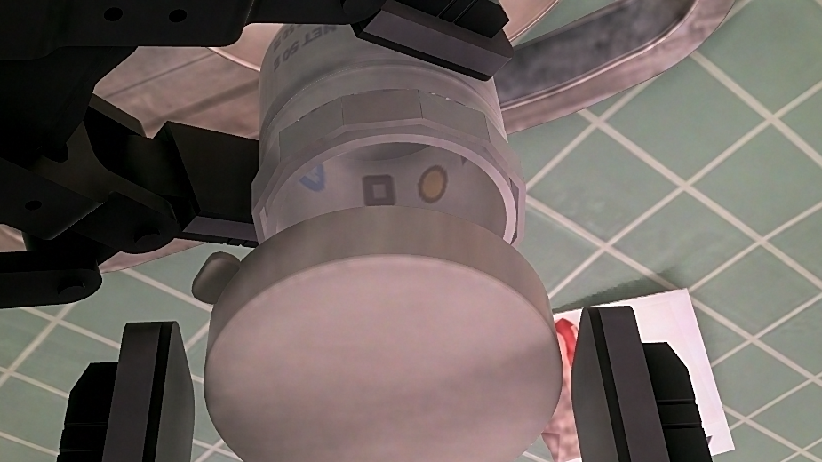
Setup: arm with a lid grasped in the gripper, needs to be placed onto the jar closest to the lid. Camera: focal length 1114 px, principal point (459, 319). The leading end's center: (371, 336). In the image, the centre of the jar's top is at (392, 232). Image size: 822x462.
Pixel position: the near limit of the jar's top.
(385, 134)

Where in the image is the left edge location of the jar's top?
(266, 242)

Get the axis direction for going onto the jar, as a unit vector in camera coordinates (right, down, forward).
[-0.11, -0.76, 0.65]

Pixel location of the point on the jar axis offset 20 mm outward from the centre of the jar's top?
(400, 314)

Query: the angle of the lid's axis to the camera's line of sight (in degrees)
44°

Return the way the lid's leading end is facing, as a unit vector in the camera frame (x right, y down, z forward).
[-0.08, -0.68, 0.73]

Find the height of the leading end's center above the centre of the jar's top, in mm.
34.2 mm

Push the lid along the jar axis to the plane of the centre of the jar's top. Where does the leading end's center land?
(360, 186)

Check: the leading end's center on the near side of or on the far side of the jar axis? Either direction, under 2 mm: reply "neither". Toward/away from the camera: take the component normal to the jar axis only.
near side

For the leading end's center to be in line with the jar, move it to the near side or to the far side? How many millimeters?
far side, 11.8 mm

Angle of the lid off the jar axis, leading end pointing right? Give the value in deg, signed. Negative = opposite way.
1

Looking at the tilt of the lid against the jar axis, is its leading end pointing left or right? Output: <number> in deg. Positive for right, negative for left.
1

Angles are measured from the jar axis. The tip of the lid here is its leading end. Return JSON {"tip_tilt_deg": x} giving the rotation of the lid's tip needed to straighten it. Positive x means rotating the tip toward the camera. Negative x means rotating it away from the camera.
{"tip_tilt_deg": 6}

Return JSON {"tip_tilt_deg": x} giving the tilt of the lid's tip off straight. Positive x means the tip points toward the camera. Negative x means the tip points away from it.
{"tip_tilt_deg": -6}
